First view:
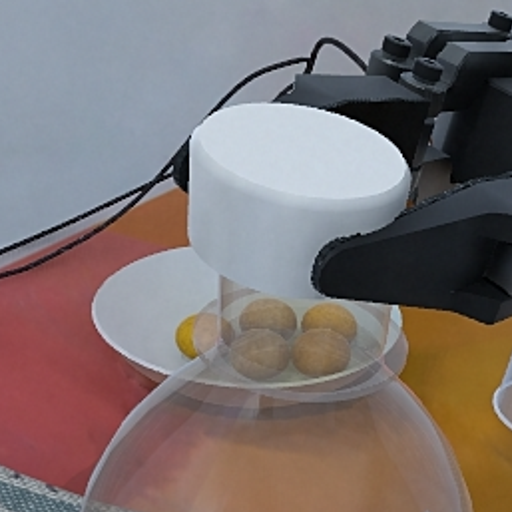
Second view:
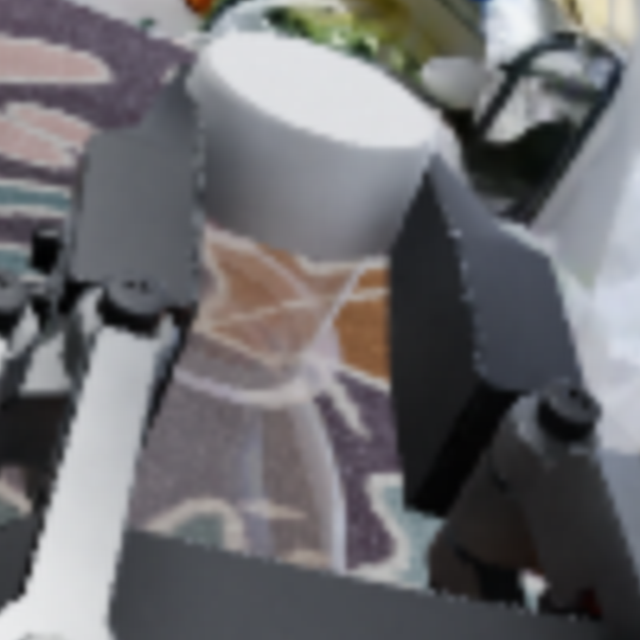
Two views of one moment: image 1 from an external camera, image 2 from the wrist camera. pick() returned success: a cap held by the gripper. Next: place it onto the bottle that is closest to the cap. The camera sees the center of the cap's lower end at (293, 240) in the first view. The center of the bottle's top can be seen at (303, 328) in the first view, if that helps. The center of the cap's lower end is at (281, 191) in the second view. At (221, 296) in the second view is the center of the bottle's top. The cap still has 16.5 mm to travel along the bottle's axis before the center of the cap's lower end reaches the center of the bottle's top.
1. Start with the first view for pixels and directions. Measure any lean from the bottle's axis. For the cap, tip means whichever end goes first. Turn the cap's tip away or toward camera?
toward

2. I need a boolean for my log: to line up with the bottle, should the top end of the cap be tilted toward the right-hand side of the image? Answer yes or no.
no

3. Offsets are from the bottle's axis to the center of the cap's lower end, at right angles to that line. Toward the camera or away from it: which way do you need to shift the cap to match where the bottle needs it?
Away

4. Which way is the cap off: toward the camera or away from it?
Toward the camera, 1.5 mm.

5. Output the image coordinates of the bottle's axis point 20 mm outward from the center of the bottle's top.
(313, 217)

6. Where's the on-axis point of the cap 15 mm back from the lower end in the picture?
(304, 150)

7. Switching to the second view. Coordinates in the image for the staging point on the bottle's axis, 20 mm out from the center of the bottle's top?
(287, 178)

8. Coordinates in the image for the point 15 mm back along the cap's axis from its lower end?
(320, 90)

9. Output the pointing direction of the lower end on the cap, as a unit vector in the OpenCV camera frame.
[-0.32, 0.86, 0.38]

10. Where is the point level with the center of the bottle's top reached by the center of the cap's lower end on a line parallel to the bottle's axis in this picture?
(228, 286)

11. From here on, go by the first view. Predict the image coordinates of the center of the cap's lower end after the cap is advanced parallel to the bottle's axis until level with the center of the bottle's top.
(286, 330)
